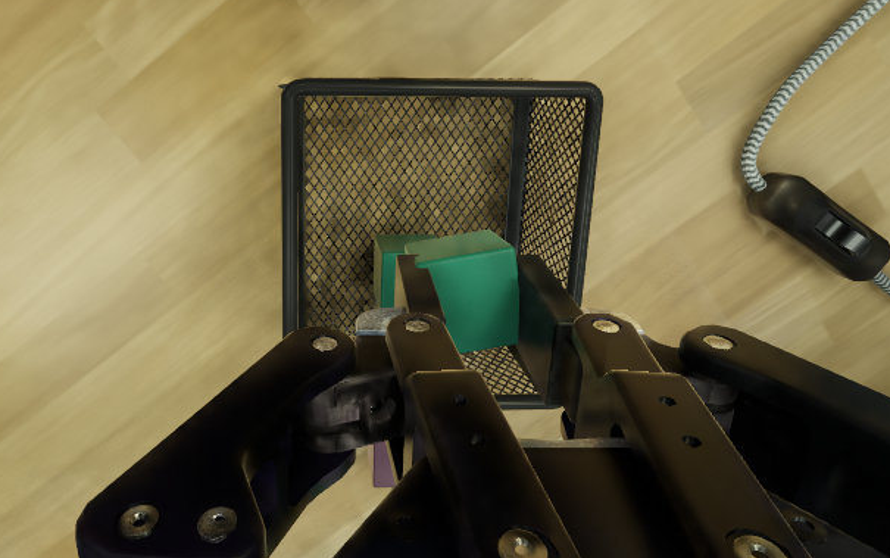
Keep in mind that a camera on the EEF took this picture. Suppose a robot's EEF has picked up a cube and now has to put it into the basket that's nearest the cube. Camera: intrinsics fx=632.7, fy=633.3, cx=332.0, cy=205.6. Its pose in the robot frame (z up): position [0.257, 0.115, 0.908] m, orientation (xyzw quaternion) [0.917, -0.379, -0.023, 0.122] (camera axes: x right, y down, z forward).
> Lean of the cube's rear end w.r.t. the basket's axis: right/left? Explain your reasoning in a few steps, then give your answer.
Leading end at [452, 278]
20 mm back along its center line: [466, 298]
If it were straight, that would be at [470, 305]
The difference has a component of 4.5 px left
At about 3.78 px/mm, that's 4.5 / 3.78 = 1.2 mm
Its rear end leans asin(1.2 / 20) = 3° that way, so its leading end points right
=> left
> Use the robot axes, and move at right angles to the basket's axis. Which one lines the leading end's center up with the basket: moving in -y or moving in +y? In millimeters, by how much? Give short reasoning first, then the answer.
Move right ≈ -0.4 mm, along [0.71, -0.70, 0.00]
Move down in the image ≈ 0.8 mm, along [-0.70, -0.71, 0.00]
y: -0.4 × -0.7 + 0.8 × -0.71 = -0.3 mm
=> 0.3 mm -y
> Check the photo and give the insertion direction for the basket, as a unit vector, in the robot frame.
[0.00, 0.00, -1.00]
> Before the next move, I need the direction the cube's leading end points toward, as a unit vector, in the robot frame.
[-0.02, -0.10, -0.99]
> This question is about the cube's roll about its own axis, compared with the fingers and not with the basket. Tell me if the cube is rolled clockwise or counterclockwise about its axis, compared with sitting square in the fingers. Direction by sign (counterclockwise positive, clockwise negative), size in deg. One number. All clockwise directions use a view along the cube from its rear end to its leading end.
9
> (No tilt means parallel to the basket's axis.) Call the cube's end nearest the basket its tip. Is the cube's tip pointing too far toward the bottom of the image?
Yes
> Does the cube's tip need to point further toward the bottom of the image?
No
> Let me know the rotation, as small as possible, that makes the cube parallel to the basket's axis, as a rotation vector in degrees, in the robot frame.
[6, -1, 0]
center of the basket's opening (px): [436, 257]
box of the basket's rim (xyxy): [294, 94, 590, 404]
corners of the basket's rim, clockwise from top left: [294, 94], [590, 95], [559, 398], [296, 404]
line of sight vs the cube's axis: 19°
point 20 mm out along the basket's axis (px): [450, 279]
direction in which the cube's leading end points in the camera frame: [0.01, -0.16, 0.99]
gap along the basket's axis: 21.2 mm
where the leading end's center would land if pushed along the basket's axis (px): [437, 255]
